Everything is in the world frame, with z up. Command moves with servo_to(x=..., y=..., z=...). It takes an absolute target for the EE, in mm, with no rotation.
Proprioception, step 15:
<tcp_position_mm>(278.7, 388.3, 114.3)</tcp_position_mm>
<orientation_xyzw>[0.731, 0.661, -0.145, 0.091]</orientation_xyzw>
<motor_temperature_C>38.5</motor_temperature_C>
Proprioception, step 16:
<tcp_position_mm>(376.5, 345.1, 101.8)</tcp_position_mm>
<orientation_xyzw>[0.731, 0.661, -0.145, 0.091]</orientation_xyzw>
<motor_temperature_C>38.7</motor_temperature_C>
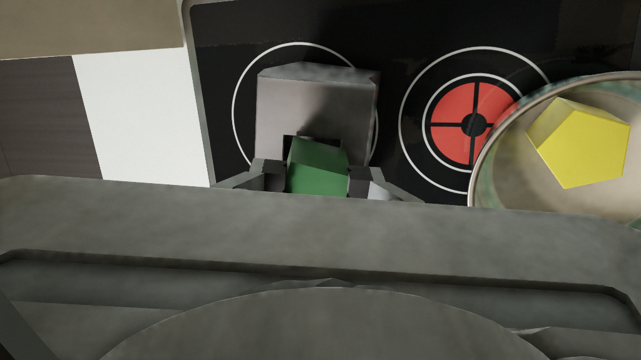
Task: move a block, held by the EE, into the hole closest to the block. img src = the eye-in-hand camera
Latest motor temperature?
38.7 C
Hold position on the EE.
servo_to(x=376.5, y=345.1, z=101.8)
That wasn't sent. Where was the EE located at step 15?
(278.7, 388.3, 114.3)
